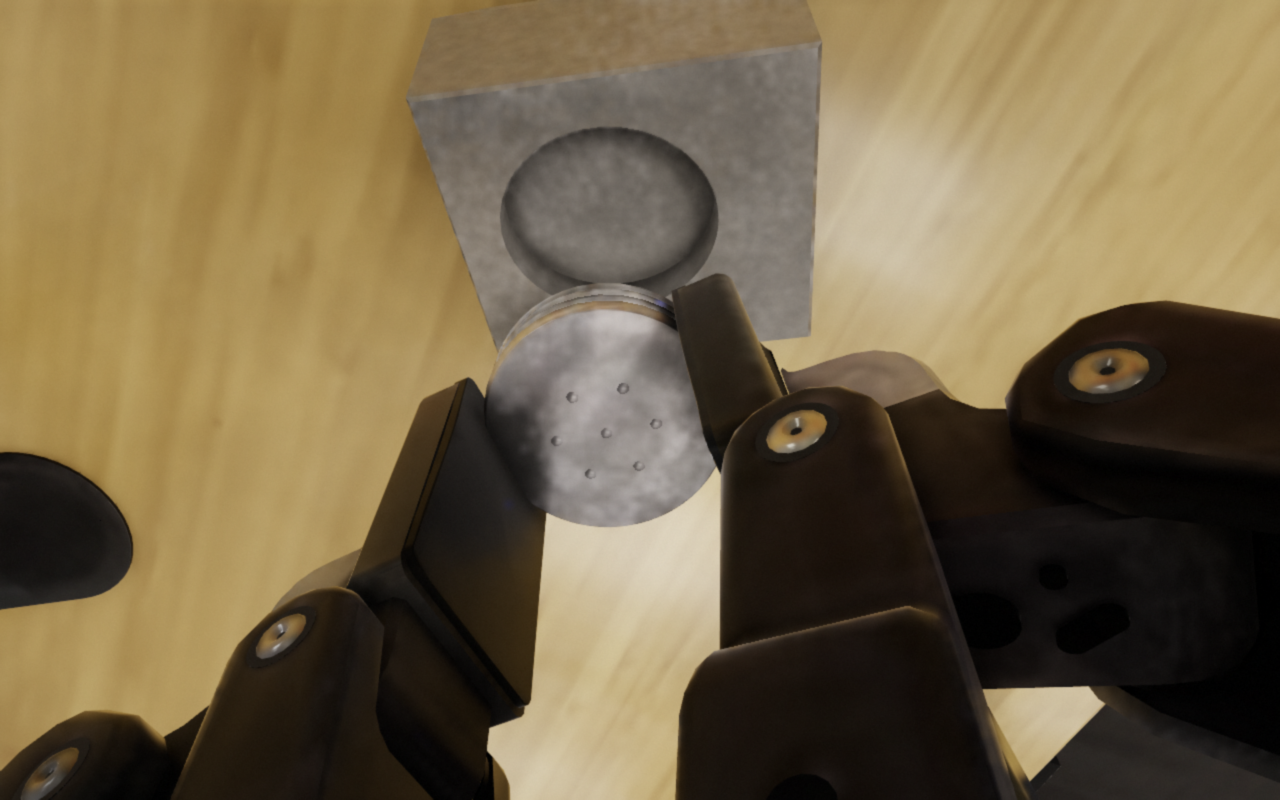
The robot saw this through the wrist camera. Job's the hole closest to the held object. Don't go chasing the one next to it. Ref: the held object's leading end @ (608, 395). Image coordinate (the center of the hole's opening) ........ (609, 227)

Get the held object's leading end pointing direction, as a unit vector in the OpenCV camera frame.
[-0.02, -0.42, 0.91]

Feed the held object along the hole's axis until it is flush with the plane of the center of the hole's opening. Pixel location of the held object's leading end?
(608, 257)

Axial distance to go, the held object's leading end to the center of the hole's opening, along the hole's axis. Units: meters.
0.0290 m

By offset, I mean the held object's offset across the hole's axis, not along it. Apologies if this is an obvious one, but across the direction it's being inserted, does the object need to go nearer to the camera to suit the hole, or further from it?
nearer

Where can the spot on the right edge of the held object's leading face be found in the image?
(724, 395)

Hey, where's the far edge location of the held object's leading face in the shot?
(607, 495)

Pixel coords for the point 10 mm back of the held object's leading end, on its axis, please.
(607, 430)

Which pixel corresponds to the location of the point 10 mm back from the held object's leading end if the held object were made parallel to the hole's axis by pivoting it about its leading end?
(608, 455)

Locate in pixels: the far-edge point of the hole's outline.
(609, 309)

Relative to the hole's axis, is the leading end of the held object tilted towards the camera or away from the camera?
Away

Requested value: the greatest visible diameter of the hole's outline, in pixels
218

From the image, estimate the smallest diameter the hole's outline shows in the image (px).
182

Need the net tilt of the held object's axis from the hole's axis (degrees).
23
